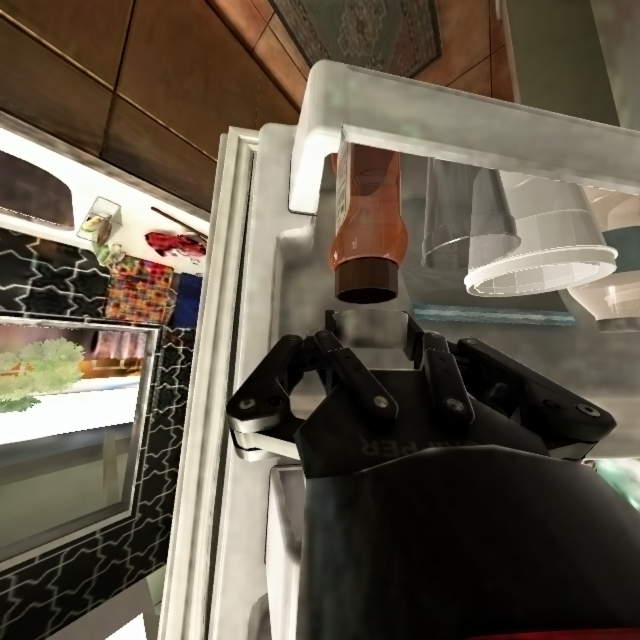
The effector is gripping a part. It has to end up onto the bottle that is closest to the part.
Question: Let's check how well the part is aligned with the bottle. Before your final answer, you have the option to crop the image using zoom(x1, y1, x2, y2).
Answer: zoom(320, 250, 460, 390)
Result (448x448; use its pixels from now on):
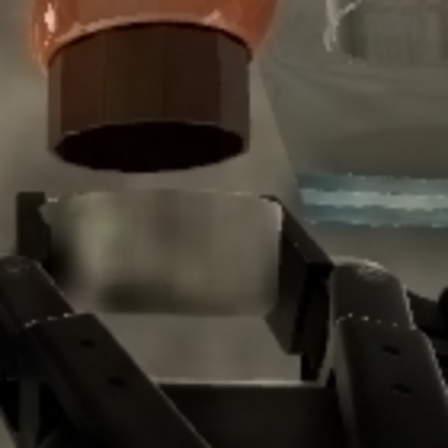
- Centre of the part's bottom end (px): (155, 210)
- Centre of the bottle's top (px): (145, 150)
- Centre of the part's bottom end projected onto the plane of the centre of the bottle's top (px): (155, 147)
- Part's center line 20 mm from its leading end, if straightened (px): (156, 296)

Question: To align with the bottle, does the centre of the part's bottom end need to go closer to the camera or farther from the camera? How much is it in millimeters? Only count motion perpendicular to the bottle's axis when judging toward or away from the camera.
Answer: Hard to tell from this view: probably between 1 mm closer and 12 mm farther. A closer look or another angle would help.
